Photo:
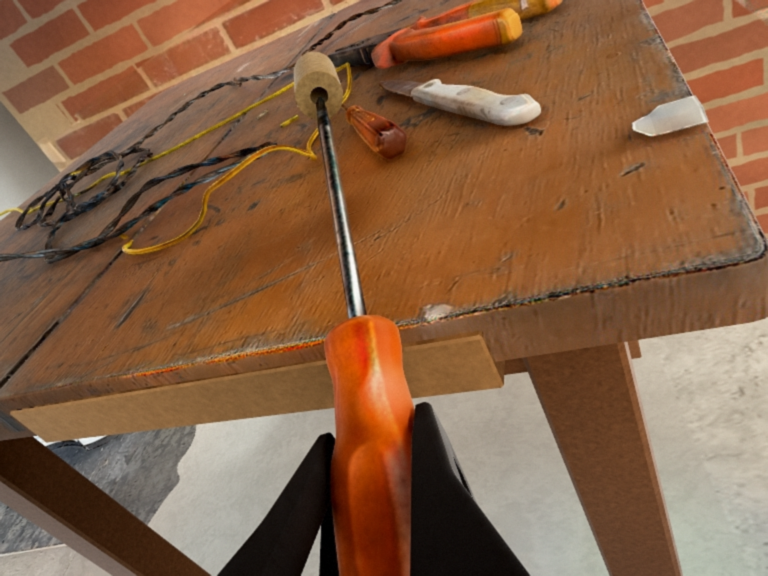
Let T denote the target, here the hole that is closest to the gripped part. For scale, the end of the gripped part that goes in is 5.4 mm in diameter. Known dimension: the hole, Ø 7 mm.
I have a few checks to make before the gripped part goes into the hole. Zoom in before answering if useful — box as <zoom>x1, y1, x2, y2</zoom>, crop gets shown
<zoom>280, 60, 380, 160</zoom>
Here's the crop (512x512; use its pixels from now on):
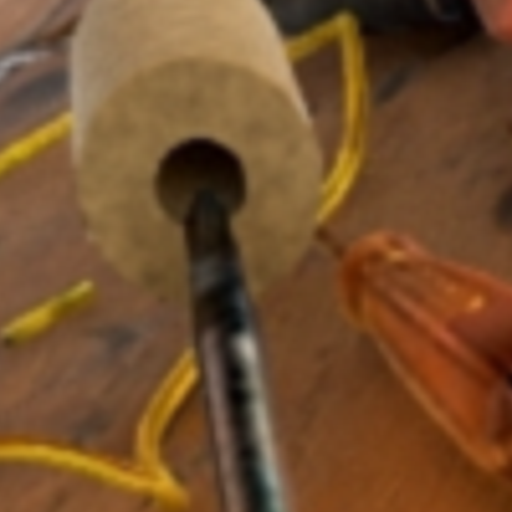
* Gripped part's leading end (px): [204, 192]
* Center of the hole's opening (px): [201, 185]
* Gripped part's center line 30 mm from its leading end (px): [251, 457]
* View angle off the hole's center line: 14°
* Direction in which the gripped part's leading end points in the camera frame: [-0.17, -0.81, 0.56]
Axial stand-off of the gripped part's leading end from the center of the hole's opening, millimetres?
Can't tell exactly from nearly end-on: about 0 to 11 mm. A look from the side would help.
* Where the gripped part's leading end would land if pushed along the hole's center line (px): [203, 188]
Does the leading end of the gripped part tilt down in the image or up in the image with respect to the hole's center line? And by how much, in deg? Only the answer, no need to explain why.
Up, 22°
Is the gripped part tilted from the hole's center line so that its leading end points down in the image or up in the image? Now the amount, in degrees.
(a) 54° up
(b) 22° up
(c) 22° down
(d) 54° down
b
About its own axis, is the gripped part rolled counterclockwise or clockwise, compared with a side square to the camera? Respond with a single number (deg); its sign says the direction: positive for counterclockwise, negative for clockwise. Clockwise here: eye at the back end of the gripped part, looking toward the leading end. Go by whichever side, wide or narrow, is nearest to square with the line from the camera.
+7
